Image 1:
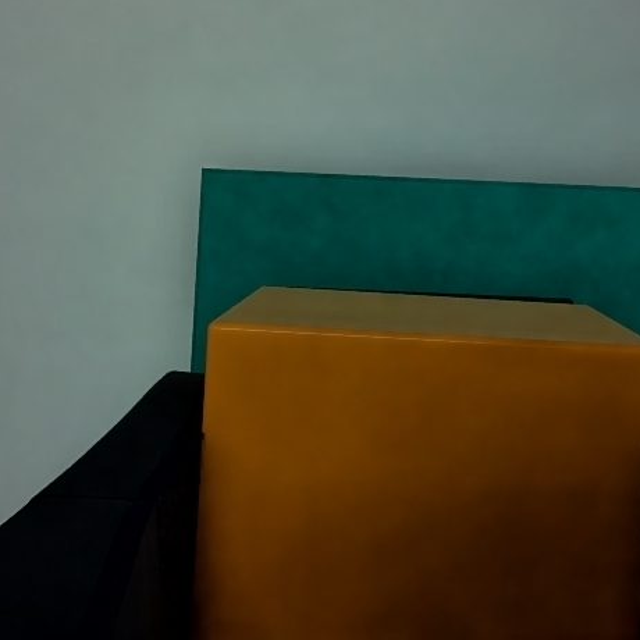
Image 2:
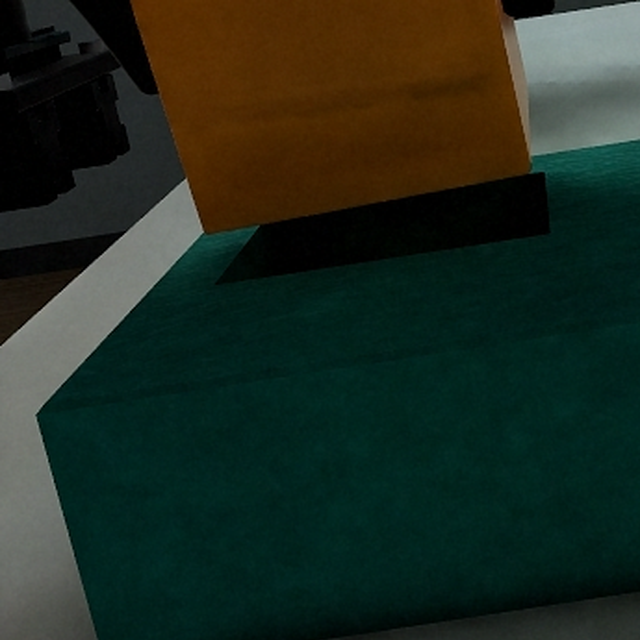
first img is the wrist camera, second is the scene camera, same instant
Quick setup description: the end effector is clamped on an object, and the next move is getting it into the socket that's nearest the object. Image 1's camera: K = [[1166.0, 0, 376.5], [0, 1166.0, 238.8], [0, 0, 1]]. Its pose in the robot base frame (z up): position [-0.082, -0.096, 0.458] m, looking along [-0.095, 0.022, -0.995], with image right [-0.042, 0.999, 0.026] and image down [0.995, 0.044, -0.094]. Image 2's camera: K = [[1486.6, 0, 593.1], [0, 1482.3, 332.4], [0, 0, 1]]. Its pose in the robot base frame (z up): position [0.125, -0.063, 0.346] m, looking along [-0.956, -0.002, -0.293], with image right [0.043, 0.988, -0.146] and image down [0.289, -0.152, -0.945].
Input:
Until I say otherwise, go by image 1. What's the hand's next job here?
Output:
Tilt the object's rear end 3° right and 7° up in the image, pivoting on its leading end. Then guide it straight in.
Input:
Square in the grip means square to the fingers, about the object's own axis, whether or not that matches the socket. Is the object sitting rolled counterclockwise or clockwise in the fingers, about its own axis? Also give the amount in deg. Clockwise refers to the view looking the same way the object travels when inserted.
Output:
1° clockwise
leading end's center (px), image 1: (416, 458)
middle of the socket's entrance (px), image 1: (413, 448)
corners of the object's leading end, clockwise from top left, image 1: (260, 285), (592, 304), (571, 630), (243, 609)
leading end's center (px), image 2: (380, 155)
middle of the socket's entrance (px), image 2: (395, 222)
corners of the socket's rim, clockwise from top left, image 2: (269, 213), (545, 171), (549, 233), (213, 285)
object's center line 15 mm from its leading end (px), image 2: (352, 44)
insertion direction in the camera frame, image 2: [0.15, 0.95, 0.29]
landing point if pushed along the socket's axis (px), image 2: (393, 223)
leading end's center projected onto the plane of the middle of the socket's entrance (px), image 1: (411, 451)
